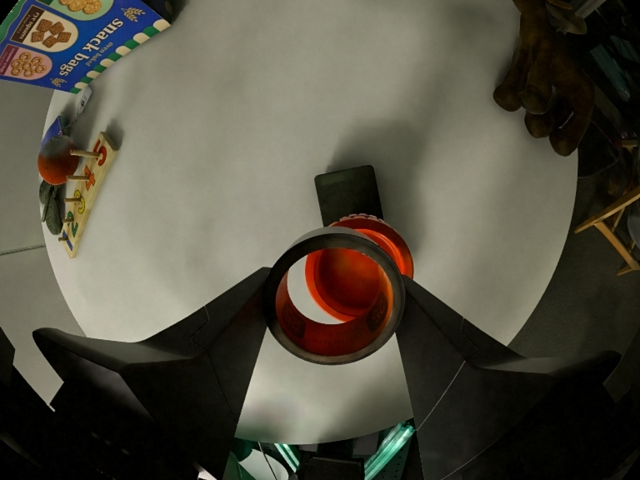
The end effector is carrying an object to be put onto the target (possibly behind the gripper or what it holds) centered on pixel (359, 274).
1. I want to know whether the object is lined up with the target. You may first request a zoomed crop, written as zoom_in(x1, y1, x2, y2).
zoom_in(220, 100, 500, 380)
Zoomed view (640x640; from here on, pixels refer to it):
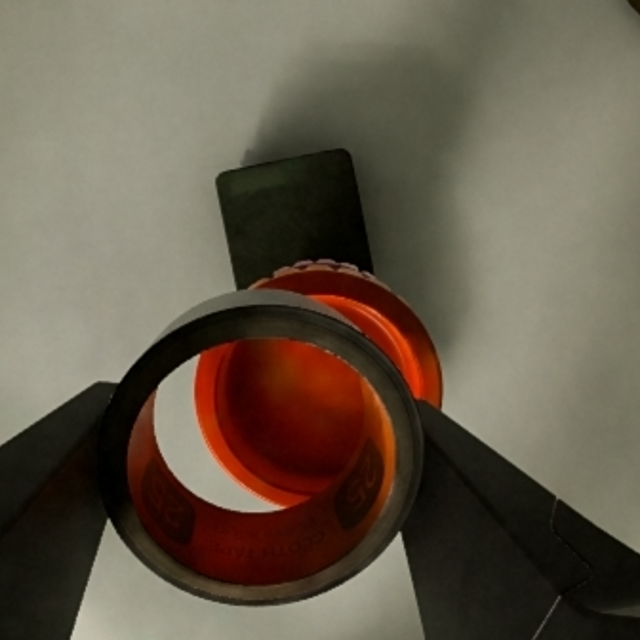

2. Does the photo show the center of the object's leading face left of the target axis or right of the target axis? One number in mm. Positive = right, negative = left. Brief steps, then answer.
Leading end at (259, 417), target at (318, 399)
Gap along the axis ≈ 11.7 mm
Pushed straight on, it lands at (265, 400)
Its miss has a component of 52.0 px left
Scale that way ≈ 5.11 px/mm
Offset = 52.0 / 5.11 = 10.2 mm
Final answer: -10.2

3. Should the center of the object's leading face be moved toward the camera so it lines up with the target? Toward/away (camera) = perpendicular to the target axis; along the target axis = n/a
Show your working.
Leading end at (259, 417), target at (318, 399)
Gap along the axis ≈ 11.7 mm
Pushed straight on, it lands at (265, 400)
Its miss has a component of 11.0 px away from the camera
Scale that way ≈ 4.94 px/mm
Offset = 11.0 / 4.94 = 2.2 mm
Final answer: yes

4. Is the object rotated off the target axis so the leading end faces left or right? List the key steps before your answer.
Leading end at (259, 417)
20 mm back along its center line: (263, 457)
If it were straight, that would be at (245, 456)
The difference has a component of 17.5 px right
At about 6.84 px/mm, that's 17.5 / 6.84 = 2.6 mm
Its rear end leans asin(2.6 / 20) = 7° that way, so its leading end points left
Final answer: left
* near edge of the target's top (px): (341, 272)
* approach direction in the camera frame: [0.15, -0.13, 0.98]
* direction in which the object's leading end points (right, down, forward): [0.02, -0.14, 0.99]
